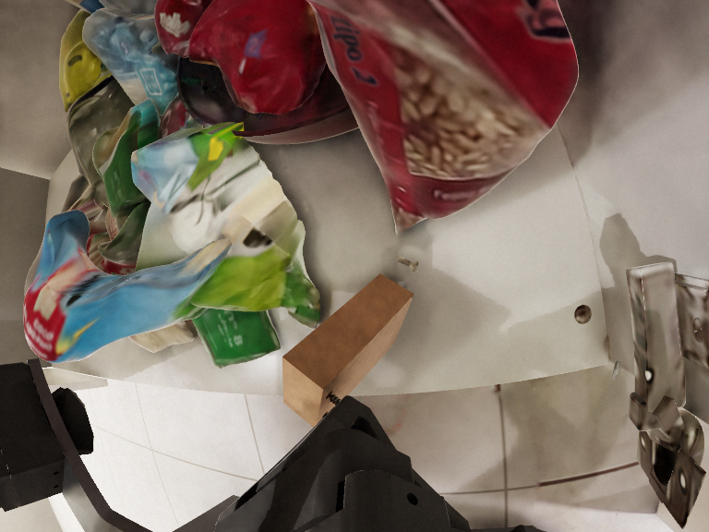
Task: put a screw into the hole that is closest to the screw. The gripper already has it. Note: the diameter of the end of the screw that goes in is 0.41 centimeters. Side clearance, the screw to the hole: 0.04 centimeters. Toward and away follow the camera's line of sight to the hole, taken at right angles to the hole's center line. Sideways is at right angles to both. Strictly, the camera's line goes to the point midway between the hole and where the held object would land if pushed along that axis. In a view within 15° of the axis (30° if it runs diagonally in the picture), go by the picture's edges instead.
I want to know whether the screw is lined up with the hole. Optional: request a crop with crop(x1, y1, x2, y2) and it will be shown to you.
crop(280, 350, 380, 450)
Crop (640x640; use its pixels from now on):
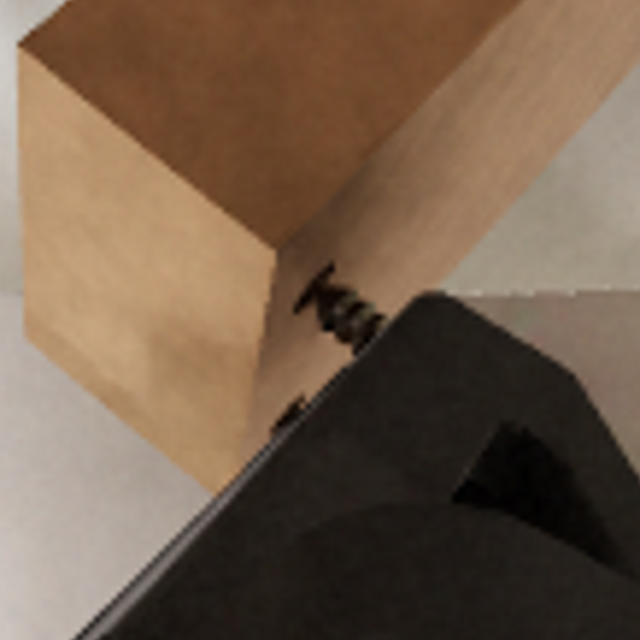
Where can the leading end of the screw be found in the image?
(319, 293)
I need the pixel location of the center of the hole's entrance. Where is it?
(314, 288)
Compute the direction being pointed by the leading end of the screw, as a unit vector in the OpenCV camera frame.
[-0.78, -0.50, 0.38]
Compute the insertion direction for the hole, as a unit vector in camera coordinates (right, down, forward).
[-0.79, -0.48, 0.37]
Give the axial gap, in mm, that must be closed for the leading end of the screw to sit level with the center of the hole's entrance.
0.9 mm
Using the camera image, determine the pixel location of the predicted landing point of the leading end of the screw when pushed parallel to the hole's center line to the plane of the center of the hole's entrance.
(310, 286)
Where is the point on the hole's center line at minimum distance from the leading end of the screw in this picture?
(323, 295)
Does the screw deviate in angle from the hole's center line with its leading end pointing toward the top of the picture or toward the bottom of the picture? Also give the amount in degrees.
up, 1°
